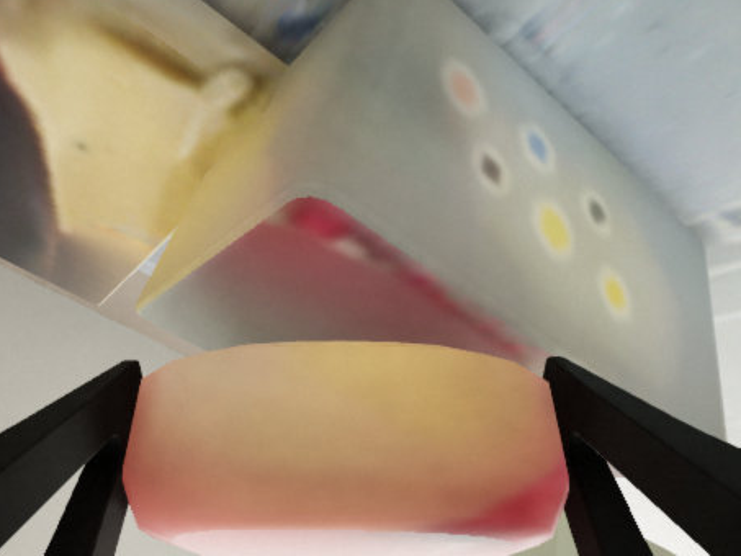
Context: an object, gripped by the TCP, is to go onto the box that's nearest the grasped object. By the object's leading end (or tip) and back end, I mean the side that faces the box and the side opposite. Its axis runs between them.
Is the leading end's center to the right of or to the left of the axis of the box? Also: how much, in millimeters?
14 mm left
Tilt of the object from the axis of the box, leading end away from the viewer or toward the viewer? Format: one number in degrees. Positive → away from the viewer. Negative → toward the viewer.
0
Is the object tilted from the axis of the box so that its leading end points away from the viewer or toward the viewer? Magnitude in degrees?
0°
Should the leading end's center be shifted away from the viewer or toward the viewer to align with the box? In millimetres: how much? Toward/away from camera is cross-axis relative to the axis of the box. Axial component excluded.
6 mm toward
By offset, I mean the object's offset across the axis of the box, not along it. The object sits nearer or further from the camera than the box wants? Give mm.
Further, 6 mm.
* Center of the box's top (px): (407, 389)
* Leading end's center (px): (342, 441)
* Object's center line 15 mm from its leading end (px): (342, 500)
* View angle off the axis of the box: 70°
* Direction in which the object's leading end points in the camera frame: [0.02, -0.83, 0.55]
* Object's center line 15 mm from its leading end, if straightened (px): (327, 498)
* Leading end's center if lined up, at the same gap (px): (394, 451)
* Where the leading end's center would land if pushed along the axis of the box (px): (357, 383)
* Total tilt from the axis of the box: 15°
